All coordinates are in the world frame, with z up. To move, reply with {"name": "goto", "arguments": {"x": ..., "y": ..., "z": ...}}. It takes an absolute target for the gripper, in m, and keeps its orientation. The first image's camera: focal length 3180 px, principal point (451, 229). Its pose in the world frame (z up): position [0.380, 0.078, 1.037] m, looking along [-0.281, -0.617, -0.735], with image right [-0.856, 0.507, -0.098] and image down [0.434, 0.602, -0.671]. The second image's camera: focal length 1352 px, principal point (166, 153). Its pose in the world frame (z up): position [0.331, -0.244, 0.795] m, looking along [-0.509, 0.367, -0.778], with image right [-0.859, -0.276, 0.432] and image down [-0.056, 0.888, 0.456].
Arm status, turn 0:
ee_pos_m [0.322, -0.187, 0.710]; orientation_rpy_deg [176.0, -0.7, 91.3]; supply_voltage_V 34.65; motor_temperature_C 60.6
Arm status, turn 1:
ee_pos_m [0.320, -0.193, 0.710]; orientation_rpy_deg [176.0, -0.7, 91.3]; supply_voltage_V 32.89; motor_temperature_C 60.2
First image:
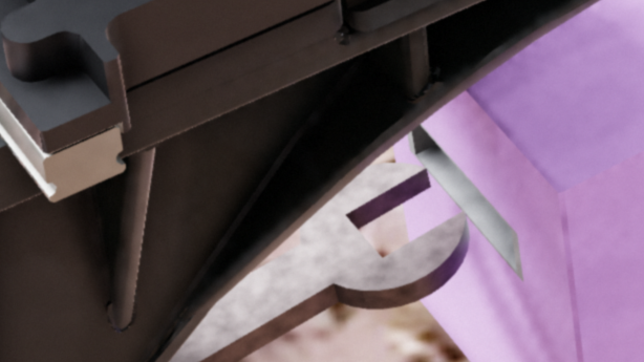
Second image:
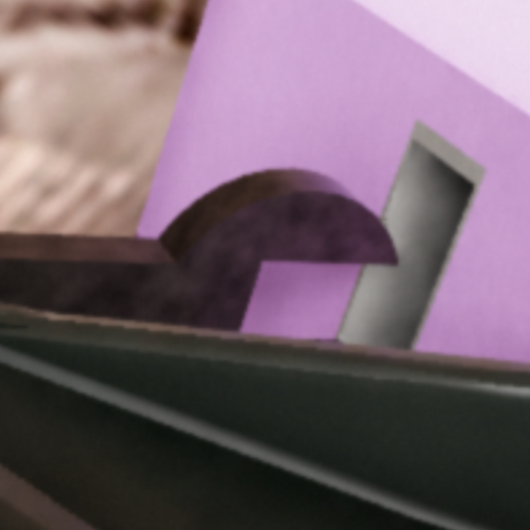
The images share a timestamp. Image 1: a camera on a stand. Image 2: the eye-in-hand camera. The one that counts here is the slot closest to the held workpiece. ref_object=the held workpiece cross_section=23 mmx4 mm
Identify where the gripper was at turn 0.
[0.322, -0.187, 0.710]
